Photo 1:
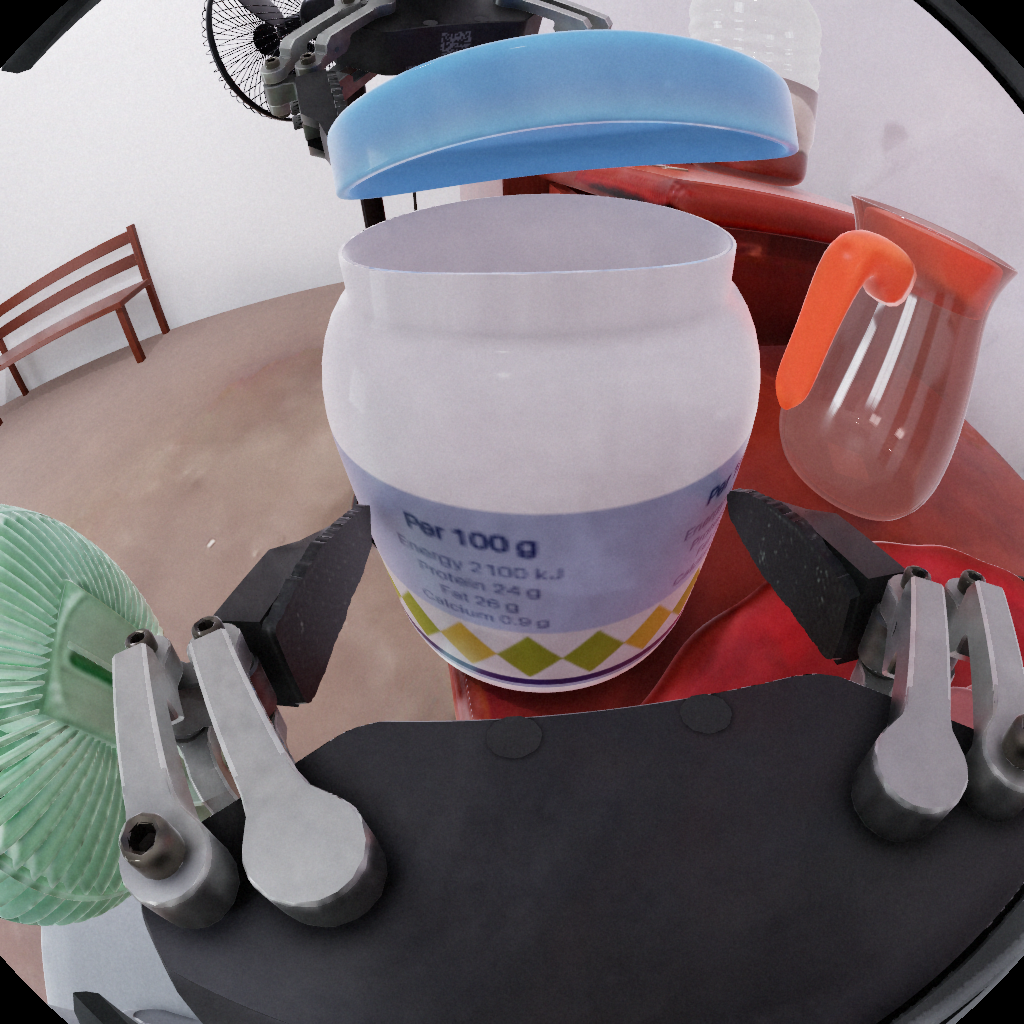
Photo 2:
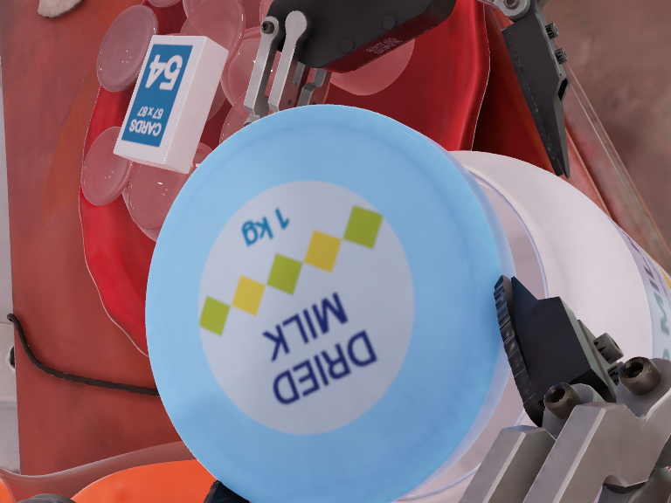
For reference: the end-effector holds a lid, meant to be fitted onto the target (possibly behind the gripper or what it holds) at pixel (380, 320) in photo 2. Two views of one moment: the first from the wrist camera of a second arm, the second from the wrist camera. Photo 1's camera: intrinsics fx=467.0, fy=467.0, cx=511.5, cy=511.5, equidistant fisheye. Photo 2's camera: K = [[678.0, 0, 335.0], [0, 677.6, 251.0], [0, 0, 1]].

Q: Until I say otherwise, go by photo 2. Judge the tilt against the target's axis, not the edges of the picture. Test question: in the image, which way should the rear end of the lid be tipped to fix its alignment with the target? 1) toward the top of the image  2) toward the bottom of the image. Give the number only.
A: 1
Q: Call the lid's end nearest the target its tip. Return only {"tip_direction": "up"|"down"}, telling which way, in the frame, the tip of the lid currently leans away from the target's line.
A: {"tip_direction": "up"}
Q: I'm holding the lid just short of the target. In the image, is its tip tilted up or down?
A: Up
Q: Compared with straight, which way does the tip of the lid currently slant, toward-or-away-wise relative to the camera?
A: Away from the camera
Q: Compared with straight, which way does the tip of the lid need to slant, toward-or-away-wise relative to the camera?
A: Toward the camera
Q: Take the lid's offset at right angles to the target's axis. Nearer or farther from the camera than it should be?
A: farther
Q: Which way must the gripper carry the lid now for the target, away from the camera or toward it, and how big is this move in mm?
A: Toward the camera, 9.0 mm.
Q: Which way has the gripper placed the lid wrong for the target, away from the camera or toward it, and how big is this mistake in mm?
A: Away from the camera, 9.0 mm.
